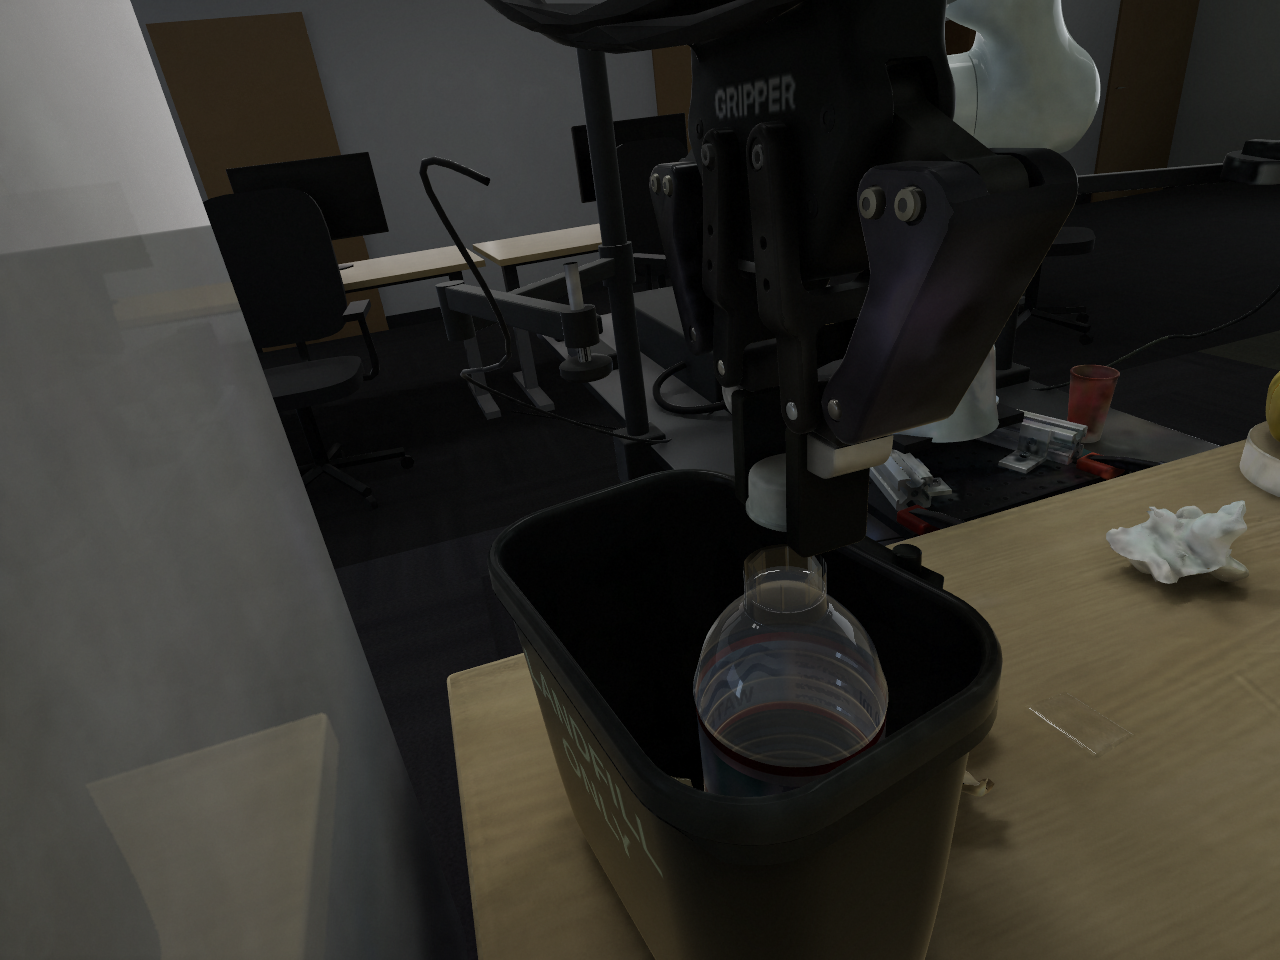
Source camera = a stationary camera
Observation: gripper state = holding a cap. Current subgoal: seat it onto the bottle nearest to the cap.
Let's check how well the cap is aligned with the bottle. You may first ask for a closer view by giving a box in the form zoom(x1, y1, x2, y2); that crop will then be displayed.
zoom(710, 430, 880, 600)
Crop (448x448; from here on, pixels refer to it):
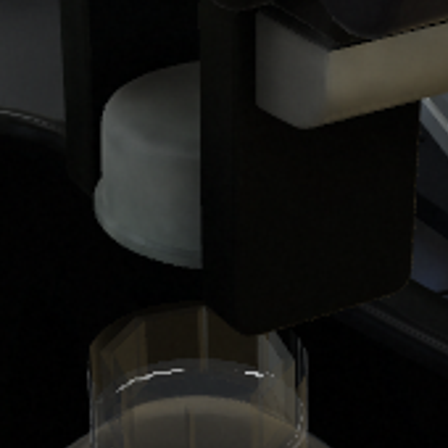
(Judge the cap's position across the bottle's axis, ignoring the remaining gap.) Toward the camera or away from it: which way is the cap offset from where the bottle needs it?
Away
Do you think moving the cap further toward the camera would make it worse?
No
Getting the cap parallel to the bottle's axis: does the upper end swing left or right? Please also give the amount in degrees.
left, 1 deg
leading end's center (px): (225, 205)
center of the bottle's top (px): (196, 356)
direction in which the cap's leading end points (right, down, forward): [0.10, 0.89, 0.44]
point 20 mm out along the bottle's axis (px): (191, 206)
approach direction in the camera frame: [0.11, 0.89, 0.44]
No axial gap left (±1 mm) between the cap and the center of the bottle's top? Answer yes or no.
no
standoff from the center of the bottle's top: 19.3 mm
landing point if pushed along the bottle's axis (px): (228, 349)
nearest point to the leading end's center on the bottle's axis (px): (191, 211)
